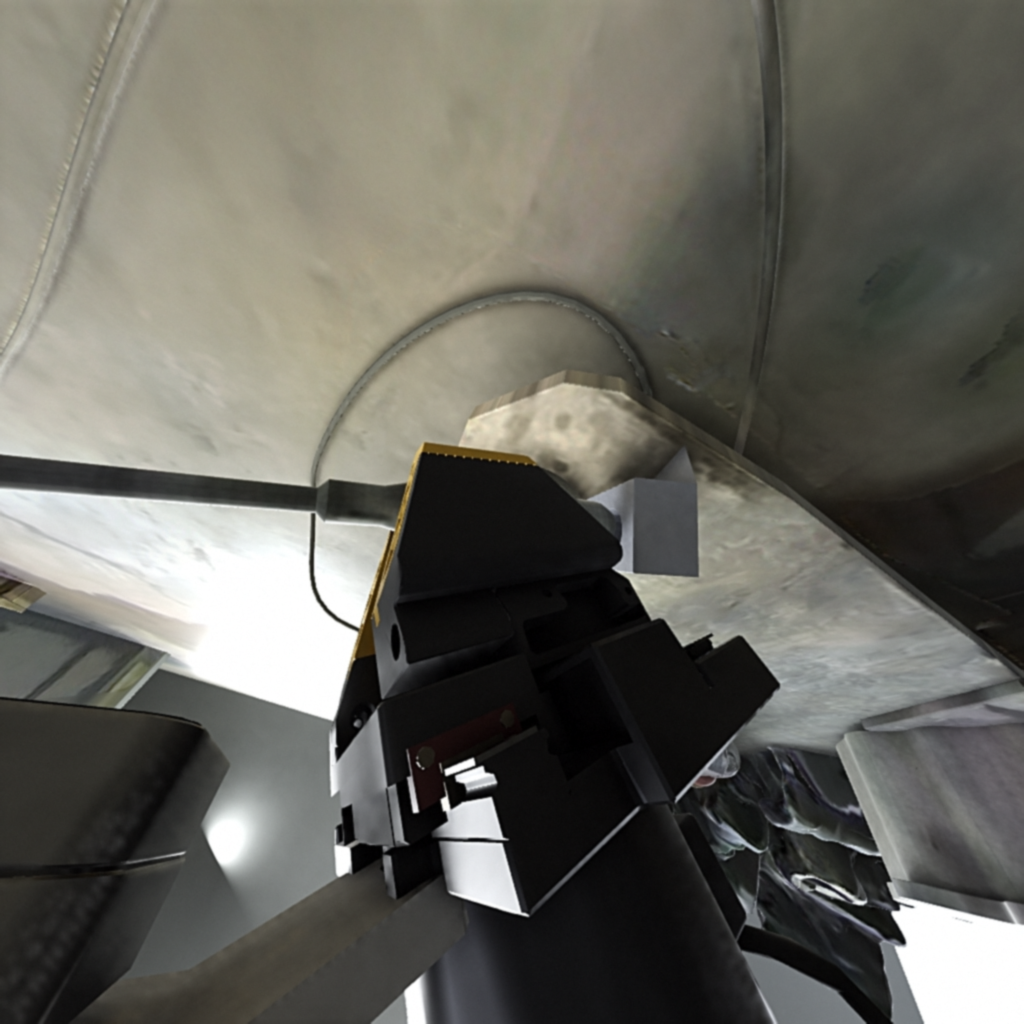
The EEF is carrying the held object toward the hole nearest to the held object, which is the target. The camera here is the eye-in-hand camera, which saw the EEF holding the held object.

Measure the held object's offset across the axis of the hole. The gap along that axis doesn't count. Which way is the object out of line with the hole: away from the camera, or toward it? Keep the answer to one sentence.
It is out of line toward the camera.
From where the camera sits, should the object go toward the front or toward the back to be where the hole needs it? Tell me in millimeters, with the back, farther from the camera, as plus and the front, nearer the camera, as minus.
+4.8 mm
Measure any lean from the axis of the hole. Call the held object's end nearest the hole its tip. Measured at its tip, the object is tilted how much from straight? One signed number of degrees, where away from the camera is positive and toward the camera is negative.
+24°
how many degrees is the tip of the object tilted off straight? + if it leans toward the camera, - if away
-24°
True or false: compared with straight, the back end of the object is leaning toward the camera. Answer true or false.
true
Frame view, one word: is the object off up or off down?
up
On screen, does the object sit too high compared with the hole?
Yes
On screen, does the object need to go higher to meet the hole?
No
